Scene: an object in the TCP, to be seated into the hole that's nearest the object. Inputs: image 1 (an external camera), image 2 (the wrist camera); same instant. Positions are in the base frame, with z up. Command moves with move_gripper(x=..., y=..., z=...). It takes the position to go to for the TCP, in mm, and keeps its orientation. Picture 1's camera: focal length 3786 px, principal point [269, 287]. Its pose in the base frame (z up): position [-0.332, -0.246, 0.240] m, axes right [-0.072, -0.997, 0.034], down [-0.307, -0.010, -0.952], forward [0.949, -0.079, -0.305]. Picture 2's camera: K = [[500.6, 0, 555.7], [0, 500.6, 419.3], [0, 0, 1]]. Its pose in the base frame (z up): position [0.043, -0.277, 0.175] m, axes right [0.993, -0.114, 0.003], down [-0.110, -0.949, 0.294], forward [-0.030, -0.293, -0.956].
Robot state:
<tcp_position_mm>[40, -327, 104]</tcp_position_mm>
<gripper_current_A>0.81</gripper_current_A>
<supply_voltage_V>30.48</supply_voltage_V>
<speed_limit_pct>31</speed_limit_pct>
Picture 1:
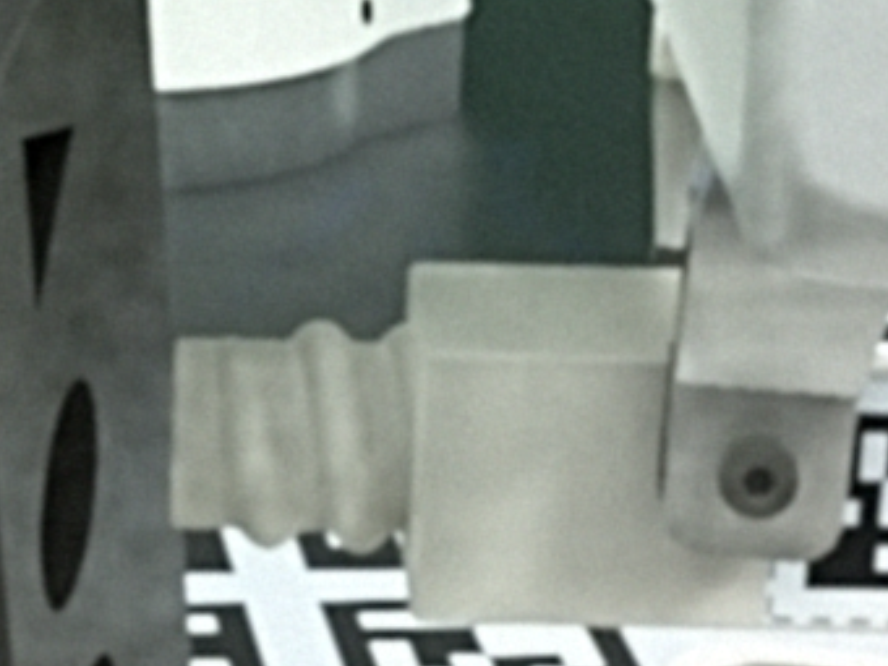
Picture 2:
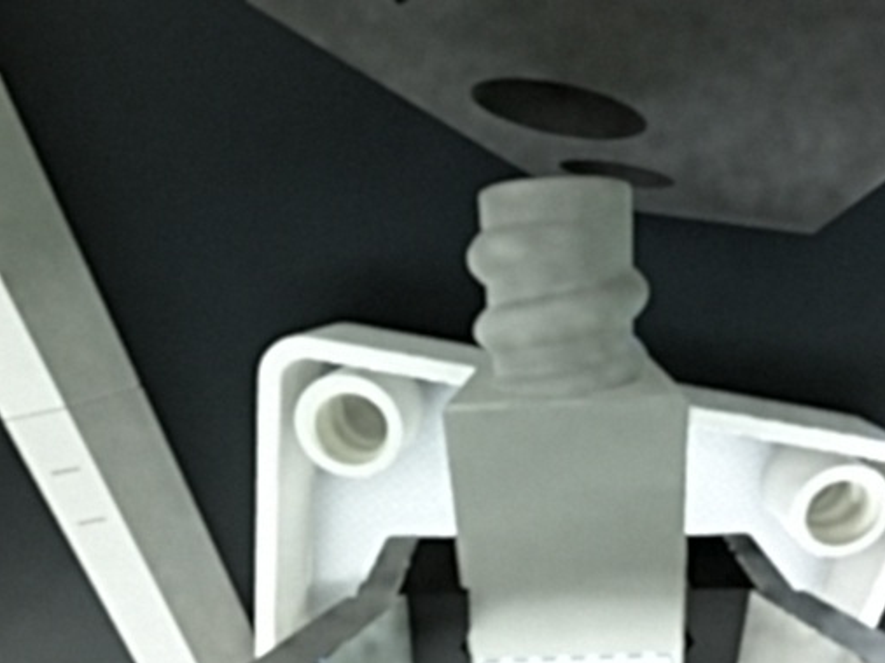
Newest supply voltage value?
30.48 V
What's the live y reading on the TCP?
-327
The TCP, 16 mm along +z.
move_gripper(x=40, y=-327, z=120)
